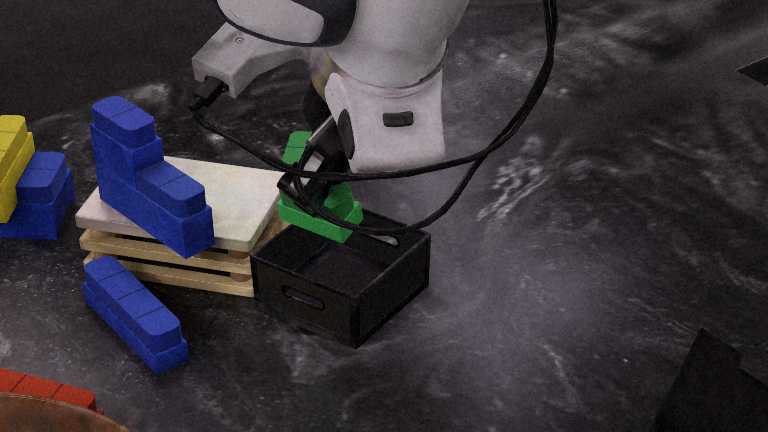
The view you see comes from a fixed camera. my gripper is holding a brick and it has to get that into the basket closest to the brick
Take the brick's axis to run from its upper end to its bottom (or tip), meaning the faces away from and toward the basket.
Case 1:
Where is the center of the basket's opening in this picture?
(341, 244)

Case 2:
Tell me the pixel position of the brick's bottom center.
(321, 219)

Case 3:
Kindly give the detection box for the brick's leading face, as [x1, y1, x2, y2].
[280, 195, 363, 243]

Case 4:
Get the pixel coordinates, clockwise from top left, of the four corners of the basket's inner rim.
(253, 255), (328, 196), (427, 233), (355, 296)

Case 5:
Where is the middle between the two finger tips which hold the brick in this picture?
(316, 195)

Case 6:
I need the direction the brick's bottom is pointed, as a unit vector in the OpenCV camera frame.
[0.14, 0.69, 0.71]

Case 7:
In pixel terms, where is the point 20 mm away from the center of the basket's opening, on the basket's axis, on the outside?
(340, 224)

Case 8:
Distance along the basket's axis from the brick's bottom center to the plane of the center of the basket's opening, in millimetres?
36.9 mm

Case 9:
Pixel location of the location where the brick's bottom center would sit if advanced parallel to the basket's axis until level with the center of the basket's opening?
(323, 255)

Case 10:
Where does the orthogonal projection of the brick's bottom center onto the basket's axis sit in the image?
(339, 207)

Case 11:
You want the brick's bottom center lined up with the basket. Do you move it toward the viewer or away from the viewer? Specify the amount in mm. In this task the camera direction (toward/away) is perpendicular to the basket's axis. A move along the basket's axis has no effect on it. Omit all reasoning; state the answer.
away, 15.3 mm

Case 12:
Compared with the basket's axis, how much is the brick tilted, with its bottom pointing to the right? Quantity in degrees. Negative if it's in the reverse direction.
8

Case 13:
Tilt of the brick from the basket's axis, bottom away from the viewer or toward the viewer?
away
